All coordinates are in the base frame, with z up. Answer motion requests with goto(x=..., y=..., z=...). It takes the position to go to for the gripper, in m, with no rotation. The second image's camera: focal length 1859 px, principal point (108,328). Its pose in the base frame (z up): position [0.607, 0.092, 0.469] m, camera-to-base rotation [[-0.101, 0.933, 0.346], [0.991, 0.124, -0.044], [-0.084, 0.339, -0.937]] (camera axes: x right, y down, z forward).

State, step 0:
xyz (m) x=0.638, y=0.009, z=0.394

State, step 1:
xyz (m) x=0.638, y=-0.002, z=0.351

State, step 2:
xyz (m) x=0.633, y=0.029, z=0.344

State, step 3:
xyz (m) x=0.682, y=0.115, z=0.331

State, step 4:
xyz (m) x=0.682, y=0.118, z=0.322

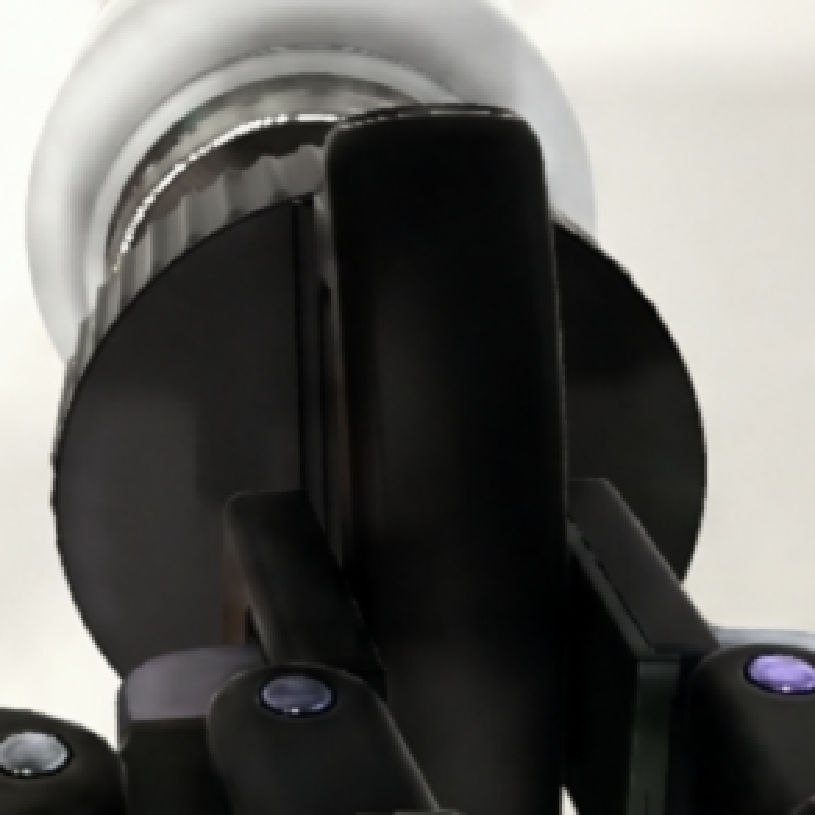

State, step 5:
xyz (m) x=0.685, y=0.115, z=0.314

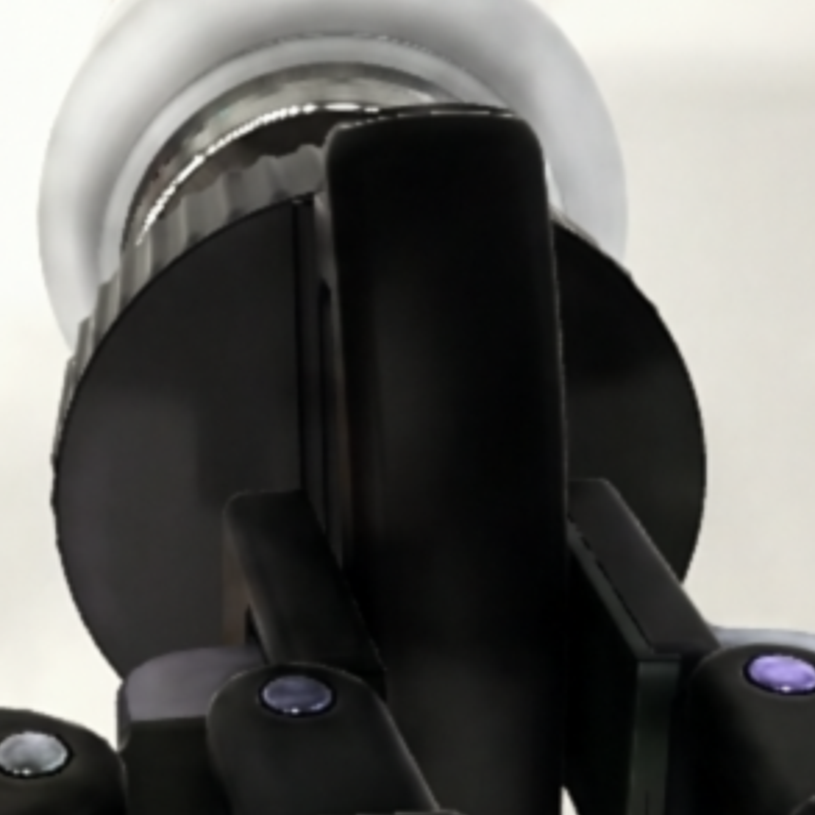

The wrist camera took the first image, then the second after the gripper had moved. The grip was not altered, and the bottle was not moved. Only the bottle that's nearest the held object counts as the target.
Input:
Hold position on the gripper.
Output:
goto(x=0.685, y=0.115, z=0.314)
